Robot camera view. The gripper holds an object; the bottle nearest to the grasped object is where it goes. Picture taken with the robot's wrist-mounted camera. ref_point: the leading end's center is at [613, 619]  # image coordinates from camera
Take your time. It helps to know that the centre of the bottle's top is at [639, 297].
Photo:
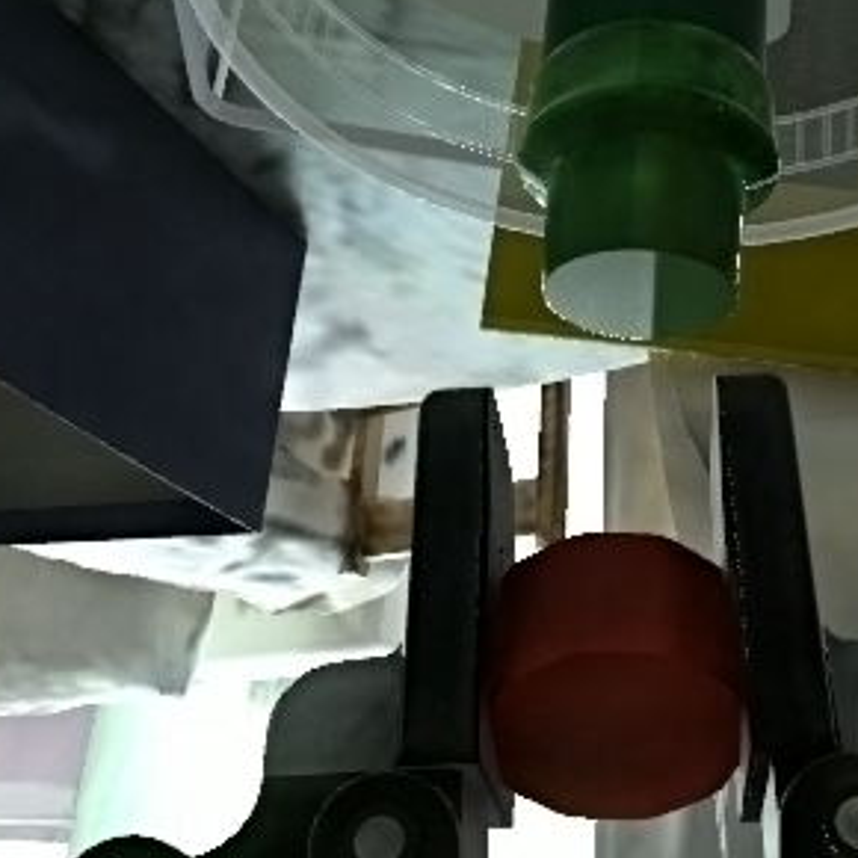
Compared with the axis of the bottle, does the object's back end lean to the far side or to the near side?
Near side
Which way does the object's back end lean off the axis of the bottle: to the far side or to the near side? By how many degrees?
Near side, 30 deg
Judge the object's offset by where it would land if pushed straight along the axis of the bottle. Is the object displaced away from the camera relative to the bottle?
Yes
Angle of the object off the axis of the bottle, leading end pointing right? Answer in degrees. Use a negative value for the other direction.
-4
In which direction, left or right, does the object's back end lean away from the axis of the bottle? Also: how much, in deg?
Right, 4 deg
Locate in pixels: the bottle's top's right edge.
[740, 303]
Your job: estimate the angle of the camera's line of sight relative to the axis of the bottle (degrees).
63 deg
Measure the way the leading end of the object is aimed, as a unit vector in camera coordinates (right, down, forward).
[0.03, -0.60, 0.80]
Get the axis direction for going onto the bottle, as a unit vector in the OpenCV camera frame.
[0.09, -0.92, 0.39]
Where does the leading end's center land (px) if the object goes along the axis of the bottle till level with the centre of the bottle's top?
[633, 305]
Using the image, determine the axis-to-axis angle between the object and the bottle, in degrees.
30 deg
